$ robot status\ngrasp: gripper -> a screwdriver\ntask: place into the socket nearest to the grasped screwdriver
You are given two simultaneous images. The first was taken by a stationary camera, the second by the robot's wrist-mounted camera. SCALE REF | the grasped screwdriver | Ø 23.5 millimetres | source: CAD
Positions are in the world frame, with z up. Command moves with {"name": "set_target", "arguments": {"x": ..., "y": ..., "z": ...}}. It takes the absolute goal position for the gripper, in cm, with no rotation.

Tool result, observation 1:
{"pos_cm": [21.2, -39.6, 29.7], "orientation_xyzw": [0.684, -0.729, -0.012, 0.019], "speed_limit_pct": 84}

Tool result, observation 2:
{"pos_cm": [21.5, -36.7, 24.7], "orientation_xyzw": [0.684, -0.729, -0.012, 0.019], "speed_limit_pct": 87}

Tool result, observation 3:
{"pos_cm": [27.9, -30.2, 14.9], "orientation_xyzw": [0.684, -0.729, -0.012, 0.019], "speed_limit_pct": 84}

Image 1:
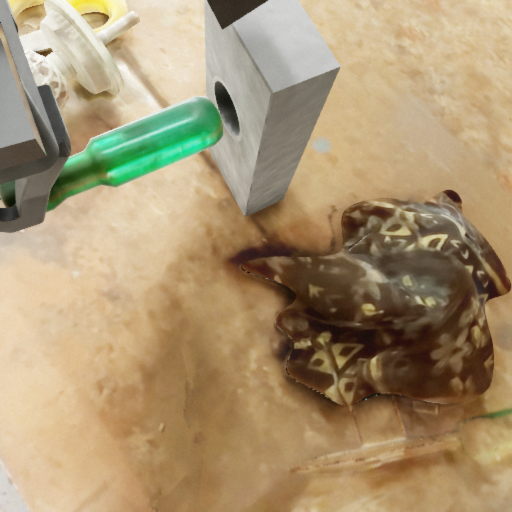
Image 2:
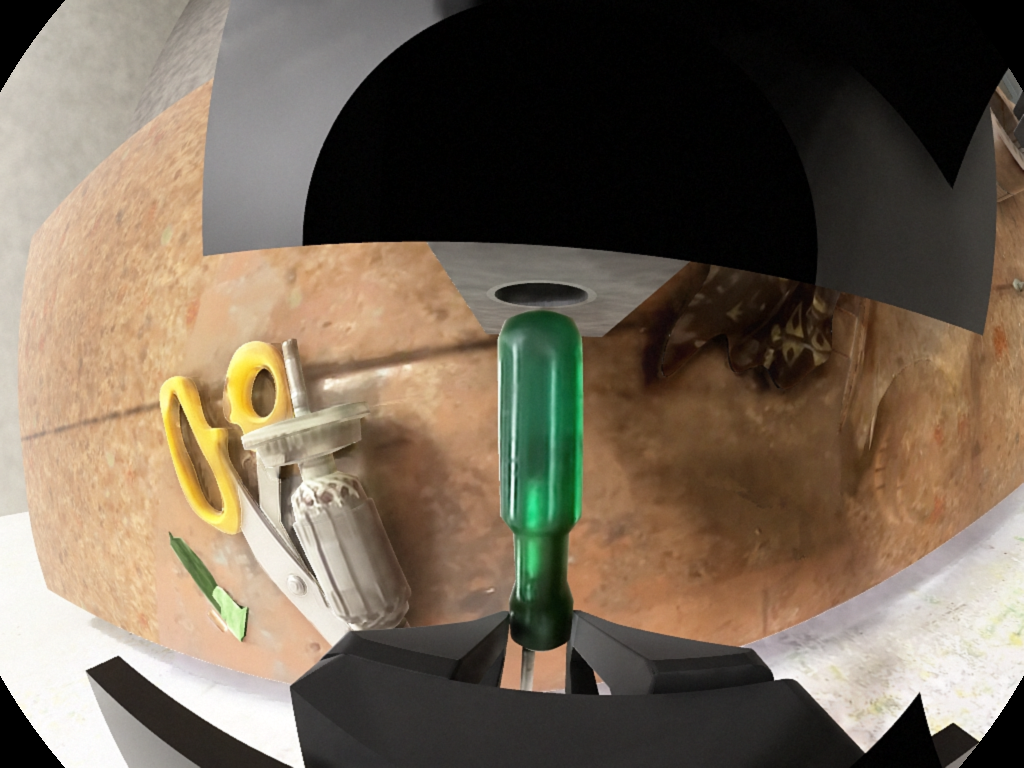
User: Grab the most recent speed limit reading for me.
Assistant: 84%
